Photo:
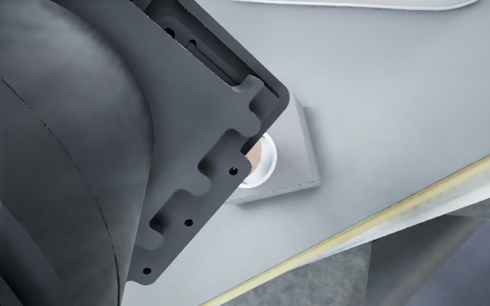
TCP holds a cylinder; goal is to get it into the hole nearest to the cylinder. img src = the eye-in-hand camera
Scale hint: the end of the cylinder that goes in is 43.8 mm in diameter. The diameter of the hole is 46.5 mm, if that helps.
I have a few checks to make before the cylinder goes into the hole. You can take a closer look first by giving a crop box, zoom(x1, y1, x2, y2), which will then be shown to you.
zoom(210, 110, 340, 240)
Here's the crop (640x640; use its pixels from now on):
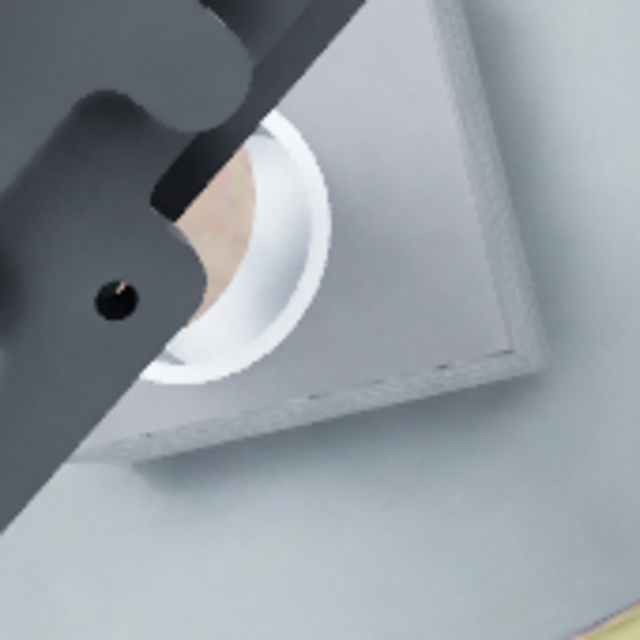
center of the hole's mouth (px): [184, 232]
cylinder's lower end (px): [125, 210]
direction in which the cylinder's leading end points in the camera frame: [0.41, 0.19, 0.89]
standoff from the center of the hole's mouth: 29 mm
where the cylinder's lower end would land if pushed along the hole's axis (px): [196, 238]
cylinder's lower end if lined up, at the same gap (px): [112, 203]
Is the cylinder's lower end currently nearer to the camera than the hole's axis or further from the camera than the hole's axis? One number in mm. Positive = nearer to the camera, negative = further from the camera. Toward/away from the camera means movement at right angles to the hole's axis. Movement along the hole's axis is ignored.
3
